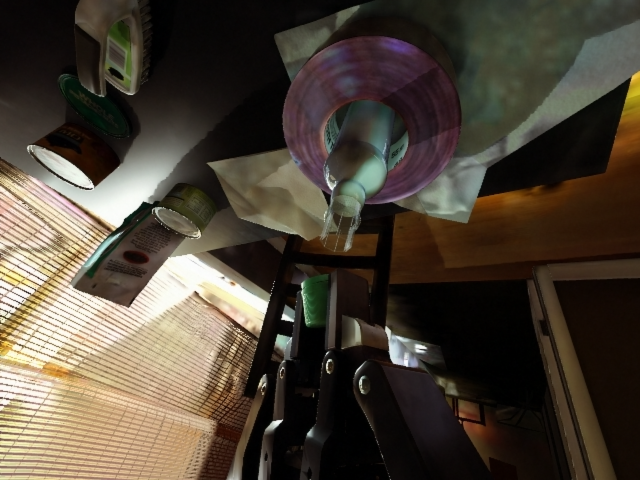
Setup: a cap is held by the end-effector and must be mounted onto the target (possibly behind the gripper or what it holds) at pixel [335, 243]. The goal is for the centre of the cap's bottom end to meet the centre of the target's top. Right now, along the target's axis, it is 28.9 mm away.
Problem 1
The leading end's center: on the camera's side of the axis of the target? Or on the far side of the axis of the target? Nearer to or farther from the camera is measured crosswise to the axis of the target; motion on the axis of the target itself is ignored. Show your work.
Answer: Leading end at (323, 281), target at (335, 243)
Gap along the axis ≈ 28.9 mm
Pushed straight on, it lands at (335, 240)
Its miss has a component of 3.4 px towards the camera
Scale that way ≈ 0.88 px/mm
Offset = 3.4 / 0.88 = 3.9 mm
Final answer: camera's side
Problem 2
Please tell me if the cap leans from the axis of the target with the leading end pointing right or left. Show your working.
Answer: Leading end at (323, 281)
10 mm back along its center line: (326, 299)
If it were straight, that would be at (318, 298)
The difference has a component of 7.6 px right
At about 1.87 px/mm, that's 7.6 / 1.87 = 4.1 mm
Its rear end leans asin(4.1 / 10) = 24° that way, so its leading end points left
Final answer: left
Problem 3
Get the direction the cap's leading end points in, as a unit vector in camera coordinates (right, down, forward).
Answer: [-0.14, -0.88, 0.45]
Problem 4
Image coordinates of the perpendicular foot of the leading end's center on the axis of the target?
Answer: (324, 284)
